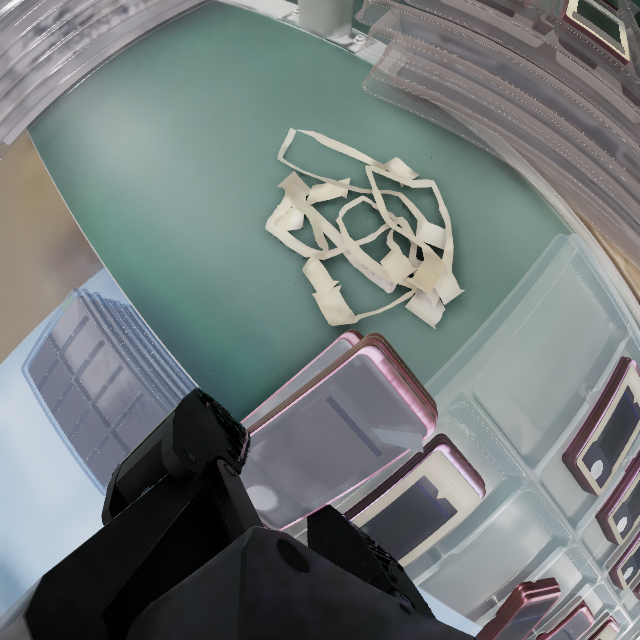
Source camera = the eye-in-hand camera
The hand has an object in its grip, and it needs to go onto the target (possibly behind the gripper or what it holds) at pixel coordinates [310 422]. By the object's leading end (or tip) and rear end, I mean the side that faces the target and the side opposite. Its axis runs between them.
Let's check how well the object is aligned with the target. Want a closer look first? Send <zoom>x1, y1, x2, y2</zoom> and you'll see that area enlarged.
<zoom>150, 250, 520, 620</zoom>
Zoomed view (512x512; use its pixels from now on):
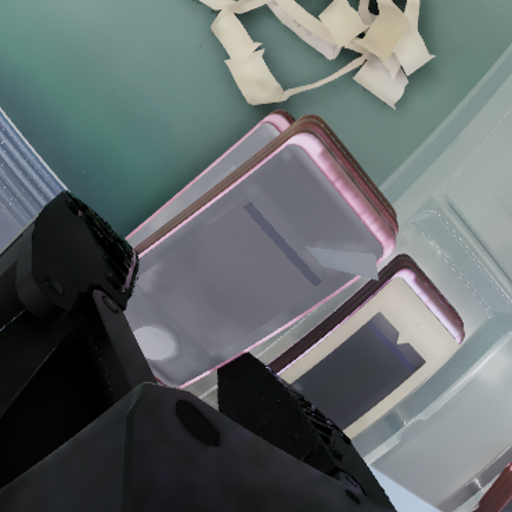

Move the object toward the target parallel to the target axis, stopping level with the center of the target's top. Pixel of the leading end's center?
(238, 246)

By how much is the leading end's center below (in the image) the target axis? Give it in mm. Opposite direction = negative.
2.9

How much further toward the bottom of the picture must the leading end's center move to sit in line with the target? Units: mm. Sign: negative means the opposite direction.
-2.9

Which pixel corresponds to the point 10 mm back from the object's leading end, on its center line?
(237, 270)

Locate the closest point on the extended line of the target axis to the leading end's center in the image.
(220, 249)

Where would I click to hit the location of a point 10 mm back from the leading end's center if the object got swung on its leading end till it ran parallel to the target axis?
(238, 263)

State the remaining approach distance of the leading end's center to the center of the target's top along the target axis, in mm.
Unclear from nearly end-on: about 4 to 24 mm. A side view would settle it.

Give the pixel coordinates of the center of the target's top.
(222, 239)

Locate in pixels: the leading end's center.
(238, 257)

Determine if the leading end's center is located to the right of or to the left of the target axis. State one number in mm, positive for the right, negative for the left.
6.5

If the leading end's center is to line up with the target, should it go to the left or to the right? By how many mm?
left, 6.5 mm

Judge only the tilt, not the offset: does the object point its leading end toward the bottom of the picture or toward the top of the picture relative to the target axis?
up

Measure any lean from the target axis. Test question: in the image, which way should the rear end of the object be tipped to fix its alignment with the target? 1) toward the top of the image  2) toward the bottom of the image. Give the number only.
1

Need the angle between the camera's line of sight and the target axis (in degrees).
10.1 degrees

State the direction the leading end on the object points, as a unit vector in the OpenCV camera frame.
[0.05, -0.11, 0.99]
